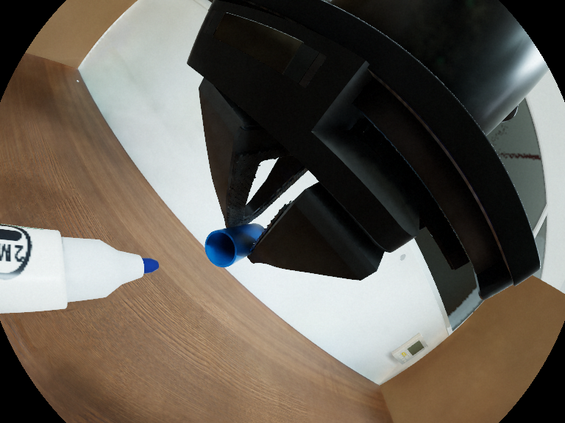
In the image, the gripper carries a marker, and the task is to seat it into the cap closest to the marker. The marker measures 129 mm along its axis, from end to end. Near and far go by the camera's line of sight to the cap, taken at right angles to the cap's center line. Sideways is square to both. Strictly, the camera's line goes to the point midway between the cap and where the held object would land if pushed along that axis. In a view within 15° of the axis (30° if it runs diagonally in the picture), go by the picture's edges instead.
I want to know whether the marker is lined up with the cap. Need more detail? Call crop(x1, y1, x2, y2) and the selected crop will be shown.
crop(10, 100, 280, 370)
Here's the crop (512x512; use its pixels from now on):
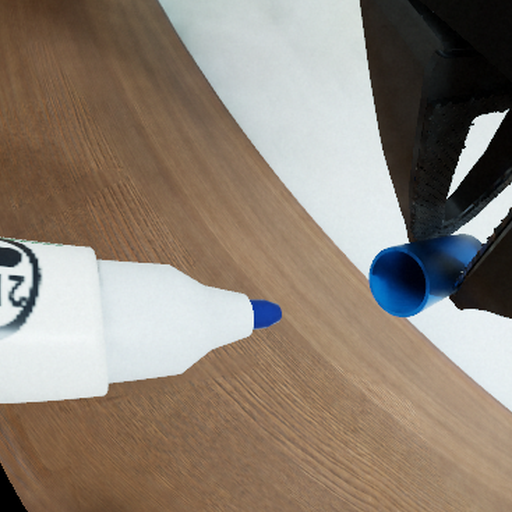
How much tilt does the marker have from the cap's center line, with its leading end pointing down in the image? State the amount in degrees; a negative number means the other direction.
10
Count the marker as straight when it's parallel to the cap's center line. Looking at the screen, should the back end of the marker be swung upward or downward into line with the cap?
downward
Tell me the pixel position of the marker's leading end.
[280, 312]
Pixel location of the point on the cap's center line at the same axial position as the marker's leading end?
[285, 322]
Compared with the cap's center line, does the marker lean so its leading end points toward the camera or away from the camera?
Toward
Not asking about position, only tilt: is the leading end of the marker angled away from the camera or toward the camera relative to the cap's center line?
Toward
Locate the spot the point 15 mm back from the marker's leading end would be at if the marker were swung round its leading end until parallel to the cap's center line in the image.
[195, 338]
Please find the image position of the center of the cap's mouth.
[397, 282]
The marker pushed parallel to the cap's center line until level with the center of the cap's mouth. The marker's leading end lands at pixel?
[393, 275]
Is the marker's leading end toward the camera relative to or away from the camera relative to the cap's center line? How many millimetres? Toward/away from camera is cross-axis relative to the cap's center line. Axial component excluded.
0.3 mm away
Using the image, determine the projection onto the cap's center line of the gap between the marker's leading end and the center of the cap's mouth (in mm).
32.0
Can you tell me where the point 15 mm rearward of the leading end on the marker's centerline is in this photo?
[187, 318]
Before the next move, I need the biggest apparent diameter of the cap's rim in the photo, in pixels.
64
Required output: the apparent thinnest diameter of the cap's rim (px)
52
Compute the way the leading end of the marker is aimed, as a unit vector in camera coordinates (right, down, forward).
[0.36, 0.11, 0.93]
